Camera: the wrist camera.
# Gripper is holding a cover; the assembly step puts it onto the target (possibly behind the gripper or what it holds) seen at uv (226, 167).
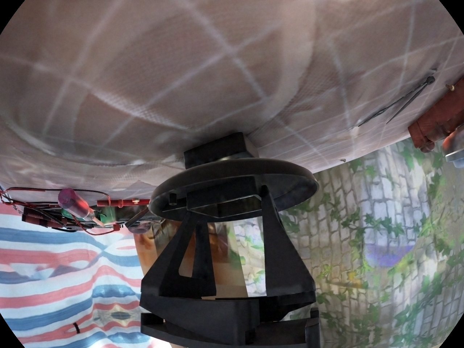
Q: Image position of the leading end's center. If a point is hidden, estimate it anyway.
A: (230, 192)

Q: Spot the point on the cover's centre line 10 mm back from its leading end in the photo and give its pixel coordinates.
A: (231, 204)

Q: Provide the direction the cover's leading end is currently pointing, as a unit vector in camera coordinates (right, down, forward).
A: [-0.12, -0.91, 0.39]

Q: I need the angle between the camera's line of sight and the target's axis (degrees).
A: 74

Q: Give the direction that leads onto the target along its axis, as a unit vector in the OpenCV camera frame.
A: [-0.19, -0.95, 0.23]

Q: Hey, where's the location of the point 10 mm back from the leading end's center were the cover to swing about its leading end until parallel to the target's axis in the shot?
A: (232, 204)

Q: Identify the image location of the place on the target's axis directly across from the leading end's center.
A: (230, 189)

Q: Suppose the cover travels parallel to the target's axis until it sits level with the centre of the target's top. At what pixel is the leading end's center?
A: (226, 172)

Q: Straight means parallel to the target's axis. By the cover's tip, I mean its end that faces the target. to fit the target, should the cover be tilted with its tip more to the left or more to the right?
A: left

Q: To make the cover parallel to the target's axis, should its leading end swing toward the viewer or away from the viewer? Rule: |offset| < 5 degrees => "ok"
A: Toward

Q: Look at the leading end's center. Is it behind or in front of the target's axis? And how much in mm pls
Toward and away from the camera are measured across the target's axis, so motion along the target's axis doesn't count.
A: Can't tell exactly from this view: probably between 5 mm behind and 17 mm behind. I'd look again from closer, or from another side.

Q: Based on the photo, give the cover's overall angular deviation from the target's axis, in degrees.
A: 10

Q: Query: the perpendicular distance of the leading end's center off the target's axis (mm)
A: 13
